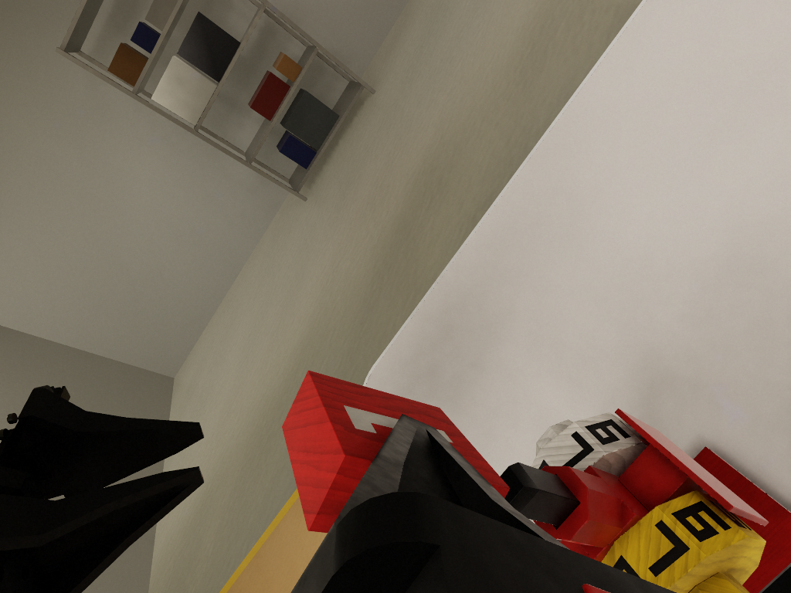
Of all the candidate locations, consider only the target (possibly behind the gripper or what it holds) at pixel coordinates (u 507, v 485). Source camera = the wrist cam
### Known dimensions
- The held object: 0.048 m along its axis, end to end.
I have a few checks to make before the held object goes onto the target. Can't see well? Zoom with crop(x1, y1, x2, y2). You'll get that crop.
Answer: crop(330, 383, 540, 593)
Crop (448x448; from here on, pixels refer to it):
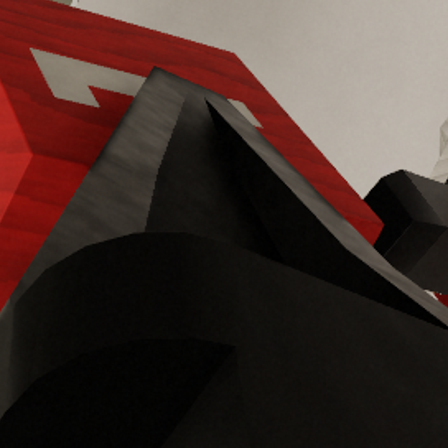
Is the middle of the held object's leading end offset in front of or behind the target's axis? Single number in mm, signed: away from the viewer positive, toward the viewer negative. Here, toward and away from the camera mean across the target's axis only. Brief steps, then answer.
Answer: Leading end at (269, 185), target at (379, 218)
Gap along the axis ≈ 24.7 mm
Pushed straight on, it lands at (379, 217)
Its miss has a component of 0.2 px away from the viewer
Scale that way ≈ 5.51 px/mm
Offset = 0.2 / 5.51 = 0.0 mm
=> 0.0
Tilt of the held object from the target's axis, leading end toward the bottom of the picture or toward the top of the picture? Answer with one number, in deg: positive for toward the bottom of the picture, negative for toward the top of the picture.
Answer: -3
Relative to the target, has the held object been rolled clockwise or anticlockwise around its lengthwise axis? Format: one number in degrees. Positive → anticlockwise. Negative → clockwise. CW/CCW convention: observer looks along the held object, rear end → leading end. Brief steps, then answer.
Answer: Across its leading end, its midline runs from (239, 243) to (300, 126)
Matched to the target, that would run from (233, 231) to (307, 137)
So it's rolled about 13° anticlockwise
=> 13
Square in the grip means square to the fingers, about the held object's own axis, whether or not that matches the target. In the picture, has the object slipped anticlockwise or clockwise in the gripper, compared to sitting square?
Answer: anticlockwise
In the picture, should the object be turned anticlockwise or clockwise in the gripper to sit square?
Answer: clockwise
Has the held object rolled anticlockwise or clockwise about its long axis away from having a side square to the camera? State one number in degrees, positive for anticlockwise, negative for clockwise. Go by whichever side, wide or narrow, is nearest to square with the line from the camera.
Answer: -30
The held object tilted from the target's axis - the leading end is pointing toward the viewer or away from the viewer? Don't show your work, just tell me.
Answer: toward
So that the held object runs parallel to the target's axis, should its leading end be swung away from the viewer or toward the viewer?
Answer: away
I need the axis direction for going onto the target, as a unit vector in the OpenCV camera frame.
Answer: [0.75, 0.40, 0.53]
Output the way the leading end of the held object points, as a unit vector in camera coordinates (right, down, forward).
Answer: [0.83, 0.34, 0.45]
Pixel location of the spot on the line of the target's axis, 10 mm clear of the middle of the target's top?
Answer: (337, 205)
